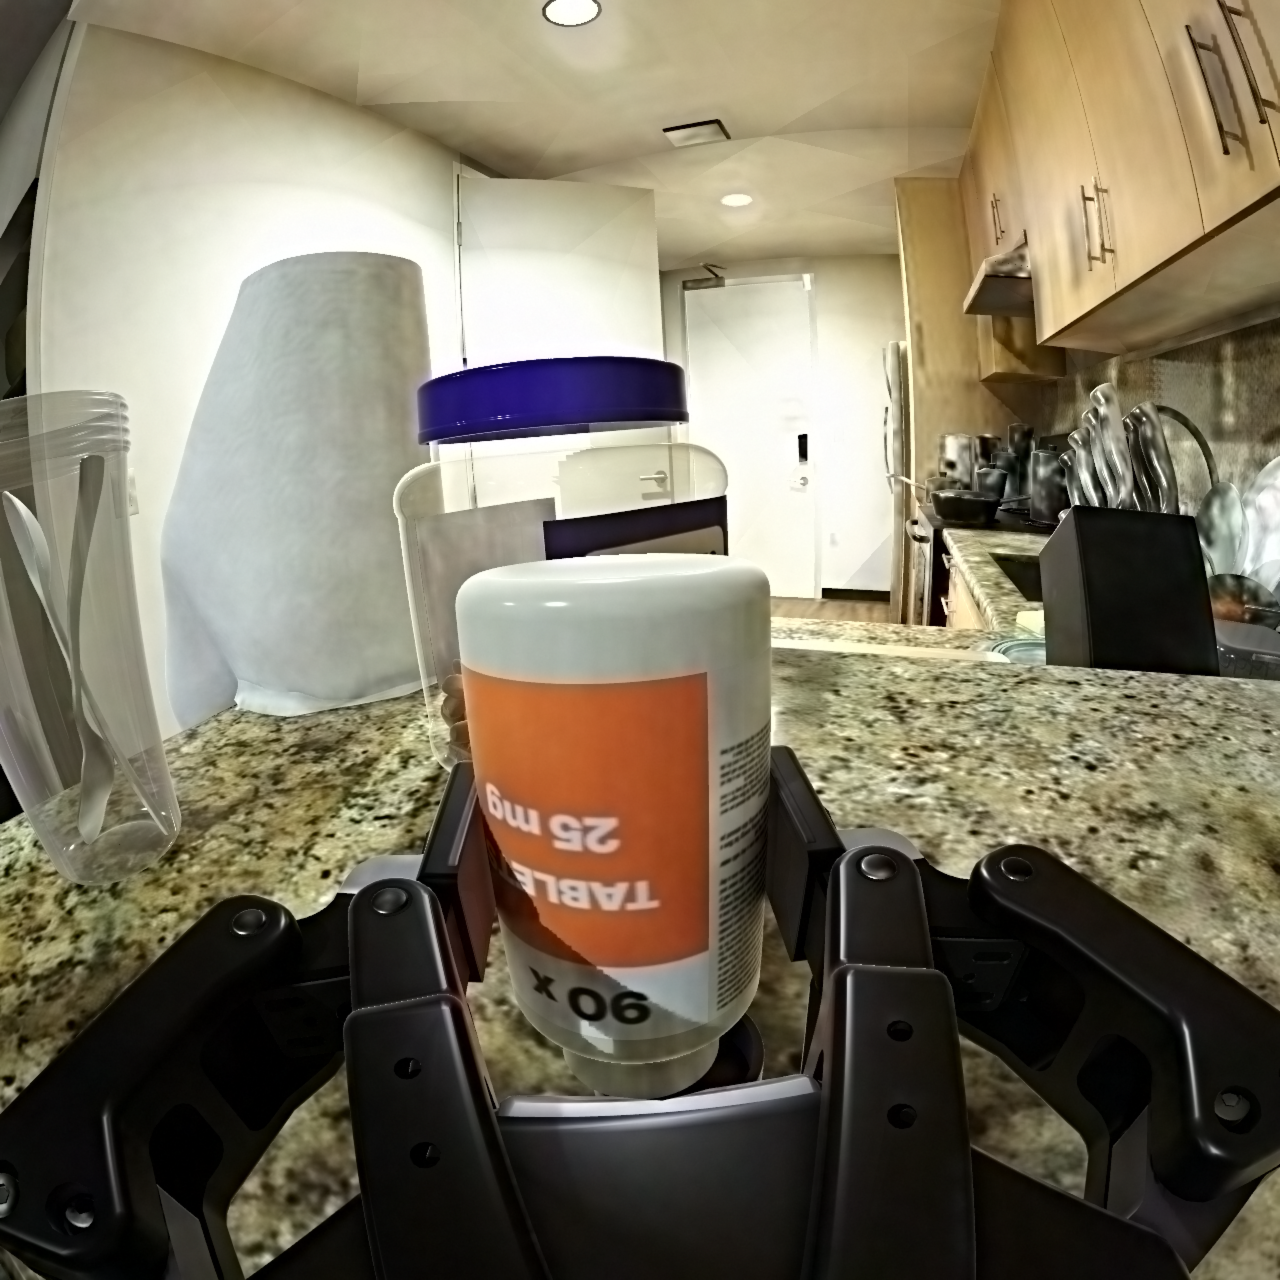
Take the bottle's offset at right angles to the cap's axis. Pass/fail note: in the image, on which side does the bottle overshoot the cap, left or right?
Left
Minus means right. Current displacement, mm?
8 mm
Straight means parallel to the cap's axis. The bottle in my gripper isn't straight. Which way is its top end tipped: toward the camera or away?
Away from the camera.
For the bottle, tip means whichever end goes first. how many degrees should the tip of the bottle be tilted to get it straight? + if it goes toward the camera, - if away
-5°
